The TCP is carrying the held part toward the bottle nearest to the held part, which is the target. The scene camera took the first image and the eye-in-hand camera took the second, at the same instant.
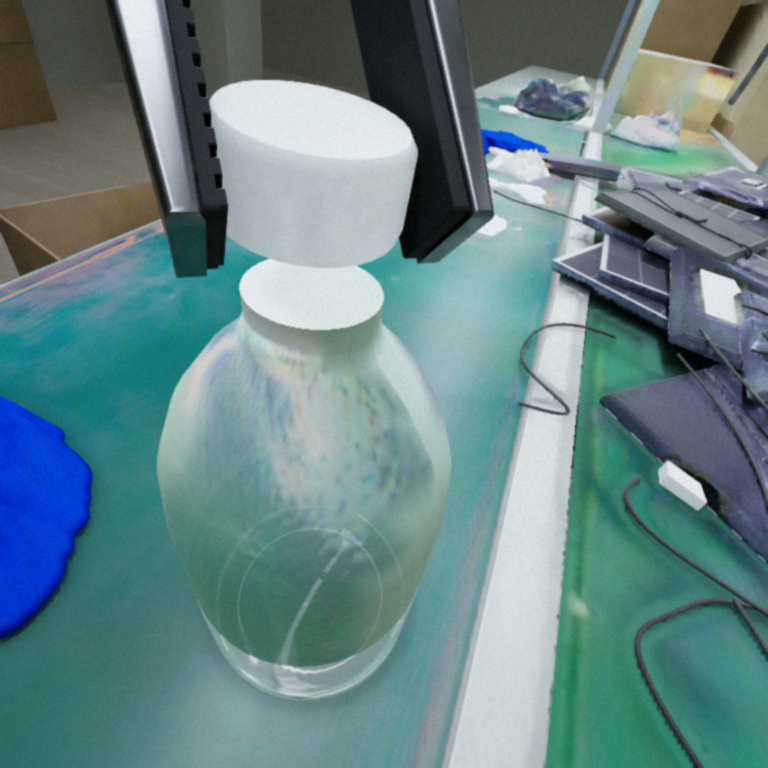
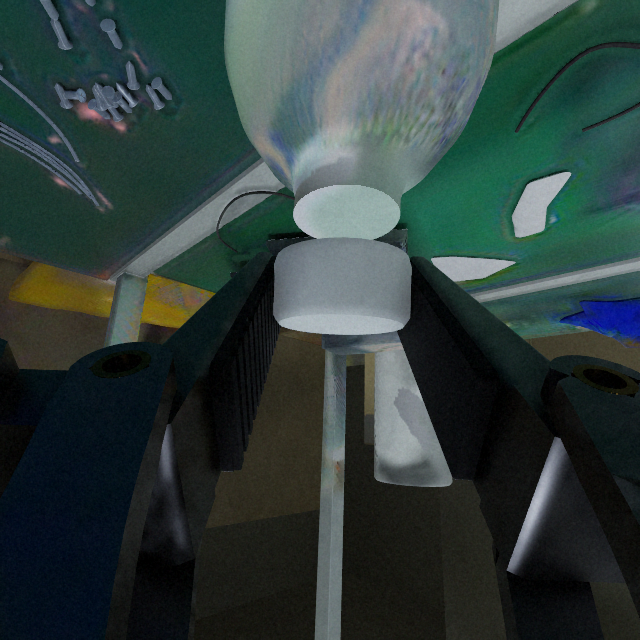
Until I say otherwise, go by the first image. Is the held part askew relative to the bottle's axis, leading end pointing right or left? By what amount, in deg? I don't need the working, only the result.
Left, 2.1°

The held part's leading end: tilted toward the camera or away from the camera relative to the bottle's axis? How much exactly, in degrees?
Away, 6.0°

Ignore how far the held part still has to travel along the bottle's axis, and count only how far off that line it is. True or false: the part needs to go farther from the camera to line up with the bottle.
False

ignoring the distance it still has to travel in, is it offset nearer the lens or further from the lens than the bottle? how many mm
further from the lens, 1.6 mm
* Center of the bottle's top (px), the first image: [313, 287]
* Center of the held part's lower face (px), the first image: [309, 214]
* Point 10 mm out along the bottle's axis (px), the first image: [315, 243]
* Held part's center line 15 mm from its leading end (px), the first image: [315, 128]
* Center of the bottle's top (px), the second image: [346, 217]
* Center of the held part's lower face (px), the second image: [342, 263]
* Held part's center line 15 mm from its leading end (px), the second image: [340, 318]
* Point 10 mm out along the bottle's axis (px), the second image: [345, 249]
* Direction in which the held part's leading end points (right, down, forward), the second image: [0.03, -0.98, 0.17]
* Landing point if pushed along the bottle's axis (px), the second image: [343, 214]
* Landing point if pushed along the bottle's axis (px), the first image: [307, 283]

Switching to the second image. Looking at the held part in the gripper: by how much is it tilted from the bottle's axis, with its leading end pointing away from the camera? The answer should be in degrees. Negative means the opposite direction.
-6.3
